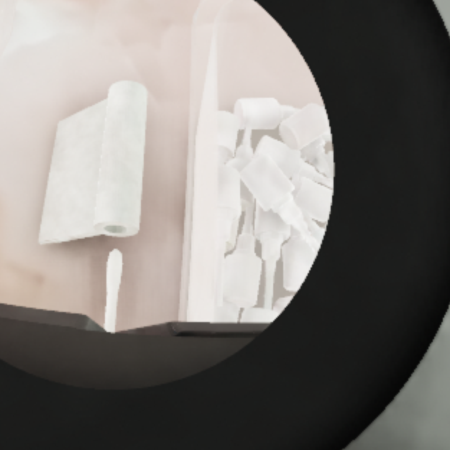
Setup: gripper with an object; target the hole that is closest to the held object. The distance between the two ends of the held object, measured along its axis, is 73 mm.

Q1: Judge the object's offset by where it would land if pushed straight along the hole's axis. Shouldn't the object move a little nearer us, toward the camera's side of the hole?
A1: Yes
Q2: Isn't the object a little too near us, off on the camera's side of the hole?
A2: No
